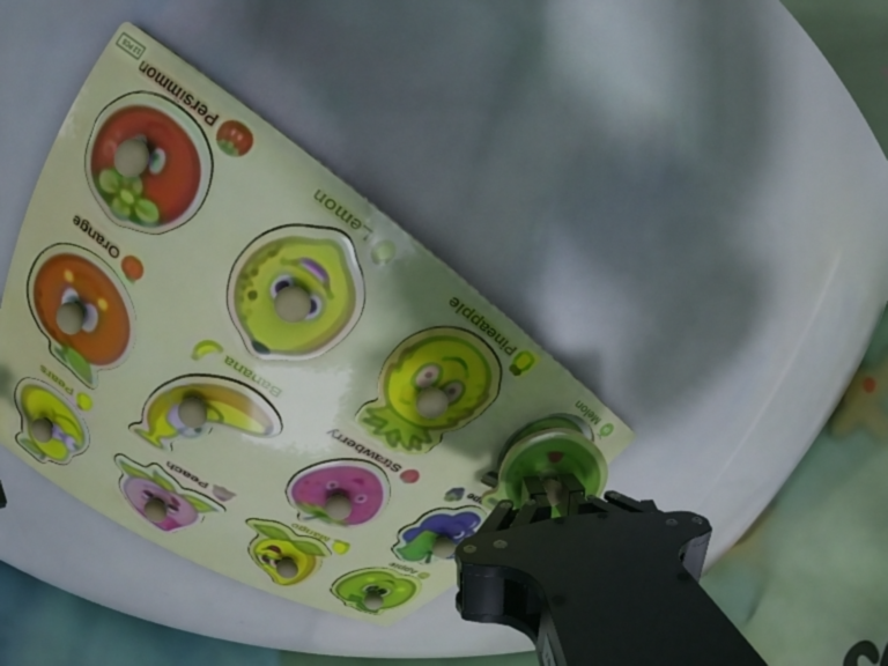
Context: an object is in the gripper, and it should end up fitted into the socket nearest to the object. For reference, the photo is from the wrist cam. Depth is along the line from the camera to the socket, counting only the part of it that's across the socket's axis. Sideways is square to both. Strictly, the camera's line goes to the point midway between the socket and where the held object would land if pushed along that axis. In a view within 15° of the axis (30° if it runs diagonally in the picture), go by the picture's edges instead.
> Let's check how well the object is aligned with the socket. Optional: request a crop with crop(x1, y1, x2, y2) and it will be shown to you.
crop(400, 350, 640, 590)
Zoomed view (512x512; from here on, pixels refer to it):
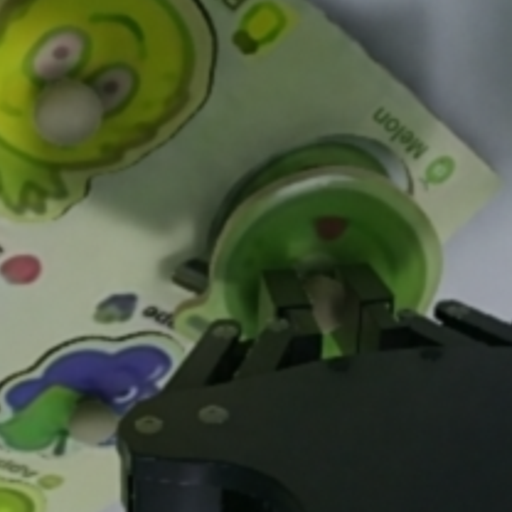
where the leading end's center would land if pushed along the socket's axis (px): [280, 241]
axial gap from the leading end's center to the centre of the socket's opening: 17.3 mm
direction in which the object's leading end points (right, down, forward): [0.01, -0.23, 0.97]
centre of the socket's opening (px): [296, 243]
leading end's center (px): [307, 292]
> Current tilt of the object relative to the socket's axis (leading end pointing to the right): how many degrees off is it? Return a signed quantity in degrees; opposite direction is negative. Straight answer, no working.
4.1
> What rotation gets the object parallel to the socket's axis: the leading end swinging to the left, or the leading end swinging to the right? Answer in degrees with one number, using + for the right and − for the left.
-4.1
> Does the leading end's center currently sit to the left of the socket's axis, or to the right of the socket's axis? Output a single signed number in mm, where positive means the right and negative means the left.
-3.0
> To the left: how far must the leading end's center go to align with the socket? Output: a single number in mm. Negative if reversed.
-3.0
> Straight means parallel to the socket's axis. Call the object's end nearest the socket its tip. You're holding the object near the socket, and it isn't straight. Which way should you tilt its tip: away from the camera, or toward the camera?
toward
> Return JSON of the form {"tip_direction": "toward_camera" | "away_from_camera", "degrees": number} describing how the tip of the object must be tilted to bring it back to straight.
{"tip_direction": "toward_camera", "degrees": 16.7}
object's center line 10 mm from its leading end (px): [316, 317]
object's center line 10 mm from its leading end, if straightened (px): [323, 324]
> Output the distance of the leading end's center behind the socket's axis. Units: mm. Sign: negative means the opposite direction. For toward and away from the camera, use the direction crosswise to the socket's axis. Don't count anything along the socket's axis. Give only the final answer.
-3.5
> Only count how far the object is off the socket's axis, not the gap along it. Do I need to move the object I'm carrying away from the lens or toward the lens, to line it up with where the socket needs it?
I need to move it away from the lens.
